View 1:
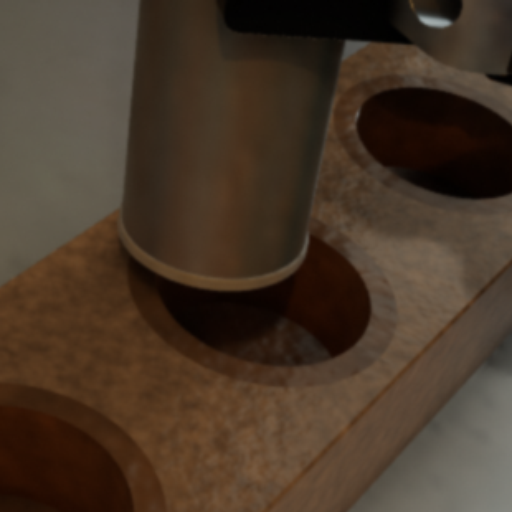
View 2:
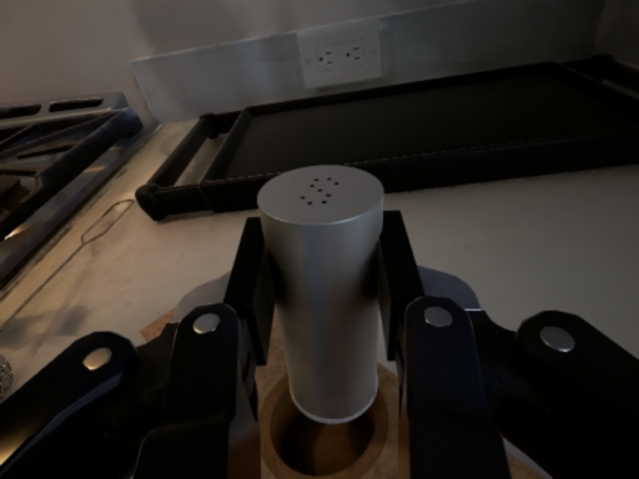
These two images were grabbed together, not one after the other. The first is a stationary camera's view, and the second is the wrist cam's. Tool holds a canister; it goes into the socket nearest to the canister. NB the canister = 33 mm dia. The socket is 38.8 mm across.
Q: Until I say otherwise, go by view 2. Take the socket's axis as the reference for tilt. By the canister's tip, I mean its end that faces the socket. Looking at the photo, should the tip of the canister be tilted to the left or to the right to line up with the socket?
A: To the right.

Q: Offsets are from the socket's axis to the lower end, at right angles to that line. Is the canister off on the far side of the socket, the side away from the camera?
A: Yes

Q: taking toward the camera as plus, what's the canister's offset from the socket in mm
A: -8.3 mm

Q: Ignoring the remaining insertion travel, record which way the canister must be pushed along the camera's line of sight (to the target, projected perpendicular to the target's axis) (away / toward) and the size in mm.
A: Toward, 8.3 mm

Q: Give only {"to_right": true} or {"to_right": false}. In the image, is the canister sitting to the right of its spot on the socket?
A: {"to_right": true}

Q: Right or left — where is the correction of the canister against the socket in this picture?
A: Left
